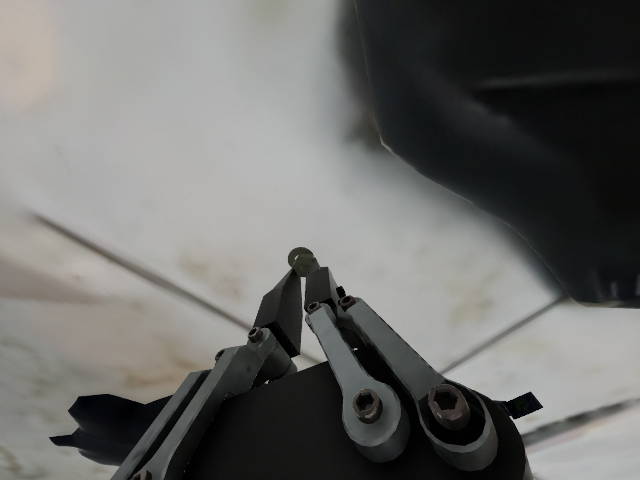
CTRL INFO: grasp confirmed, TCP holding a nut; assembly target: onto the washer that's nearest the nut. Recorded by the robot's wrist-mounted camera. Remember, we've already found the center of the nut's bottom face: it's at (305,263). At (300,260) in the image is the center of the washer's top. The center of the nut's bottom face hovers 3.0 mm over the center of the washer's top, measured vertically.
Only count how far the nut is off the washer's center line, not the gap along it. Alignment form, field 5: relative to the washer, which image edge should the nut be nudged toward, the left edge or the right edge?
Left edge

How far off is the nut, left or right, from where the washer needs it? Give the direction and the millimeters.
3 mm right

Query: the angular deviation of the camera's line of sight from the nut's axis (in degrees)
28 degrees

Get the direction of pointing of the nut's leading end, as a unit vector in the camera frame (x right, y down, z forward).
[-0.03, -0.38, 0.92]

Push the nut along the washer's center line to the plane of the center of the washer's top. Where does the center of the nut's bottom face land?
(305,260)

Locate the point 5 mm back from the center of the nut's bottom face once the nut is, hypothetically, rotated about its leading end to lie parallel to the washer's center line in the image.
(305,267)
